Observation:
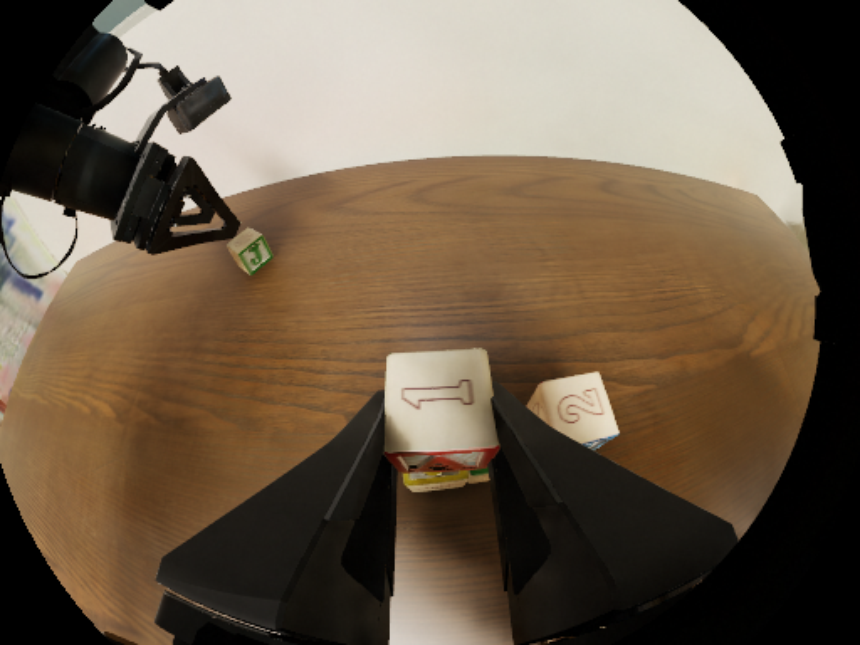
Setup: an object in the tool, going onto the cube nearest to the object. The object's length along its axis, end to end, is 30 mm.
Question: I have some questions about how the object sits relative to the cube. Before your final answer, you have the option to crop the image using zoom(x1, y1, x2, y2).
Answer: zoom(390, 340, 560, 510)
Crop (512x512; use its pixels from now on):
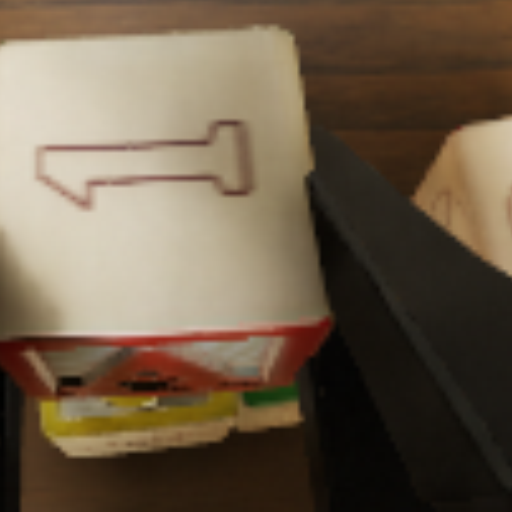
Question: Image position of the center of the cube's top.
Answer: [130, 338]
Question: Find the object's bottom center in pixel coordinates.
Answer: [155, 273]
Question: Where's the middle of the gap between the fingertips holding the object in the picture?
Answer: [148, 186]
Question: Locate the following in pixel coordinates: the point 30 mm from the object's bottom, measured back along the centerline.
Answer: [149, 173]
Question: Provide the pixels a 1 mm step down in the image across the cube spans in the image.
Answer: 6.1
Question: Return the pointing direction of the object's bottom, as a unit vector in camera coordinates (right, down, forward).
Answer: [0.05, 0.61, 0.79]
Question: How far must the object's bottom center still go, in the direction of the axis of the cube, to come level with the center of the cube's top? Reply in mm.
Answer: Unclear when looking along the axis: roughly 27 to 43 mm. A look from the side would help.
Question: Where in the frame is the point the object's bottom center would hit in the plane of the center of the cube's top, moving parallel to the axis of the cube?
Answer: [159, 341]
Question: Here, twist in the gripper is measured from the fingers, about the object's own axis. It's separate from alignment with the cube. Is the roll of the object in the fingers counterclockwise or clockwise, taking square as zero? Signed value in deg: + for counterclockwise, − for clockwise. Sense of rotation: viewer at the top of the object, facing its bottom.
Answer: -1
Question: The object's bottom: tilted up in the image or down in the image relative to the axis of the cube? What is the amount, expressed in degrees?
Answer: down, 1°
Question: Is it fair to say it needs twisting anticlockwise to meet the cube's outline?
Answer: Yes
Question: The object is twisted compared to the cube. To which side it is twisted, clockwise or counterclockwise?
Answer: Clockwise
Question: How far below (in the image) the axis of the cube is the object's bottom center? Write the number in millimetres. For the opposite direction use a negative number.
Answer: 1
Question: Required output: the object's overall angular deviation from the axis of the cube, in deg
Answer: 1°
